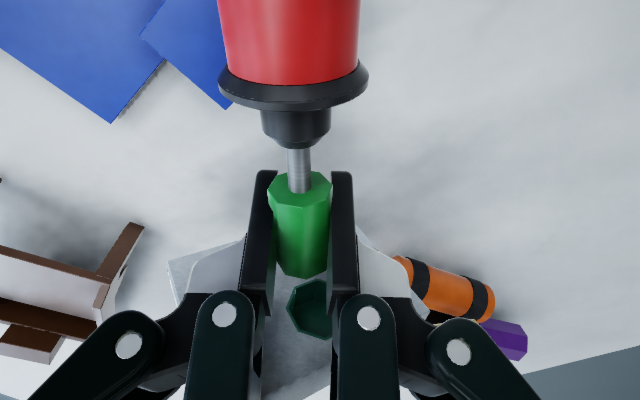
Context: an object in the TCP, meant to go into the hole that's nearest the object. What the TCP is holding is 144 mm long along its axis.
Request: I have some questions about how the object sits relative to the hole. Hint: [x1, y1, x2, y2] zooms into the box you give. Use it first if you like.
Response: [150, 80, 470, 400]
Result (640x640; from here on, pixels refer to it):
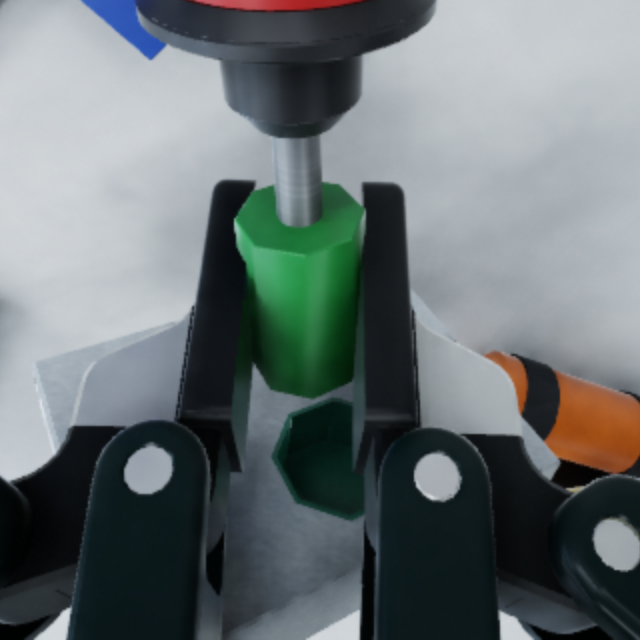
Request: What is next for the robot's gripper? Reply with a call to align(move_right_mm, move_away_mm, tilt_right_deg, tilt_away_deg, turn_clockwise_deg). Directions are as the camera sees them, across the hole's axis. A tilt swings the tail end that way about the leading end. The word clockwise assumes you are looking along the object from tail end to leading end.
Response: align(8.3, -4.6, 8, 1, 0)
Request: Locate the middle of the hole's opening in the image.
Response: (341, 454)
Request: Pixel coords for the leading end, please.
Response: (307, 356)
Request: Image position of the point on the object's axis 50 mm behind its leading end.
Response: (291, 53)
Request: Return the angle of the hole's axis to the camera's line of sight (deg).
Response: 34°
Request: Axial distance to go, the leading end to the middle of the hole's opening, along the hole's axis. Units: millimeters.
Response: 17 mm
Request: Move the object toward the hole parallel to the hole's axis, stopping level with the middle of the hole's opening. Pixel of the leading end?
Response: (298, 422)
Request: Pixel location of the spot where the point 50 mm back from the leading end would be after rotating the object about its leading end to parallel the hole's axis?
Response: (351, 58)
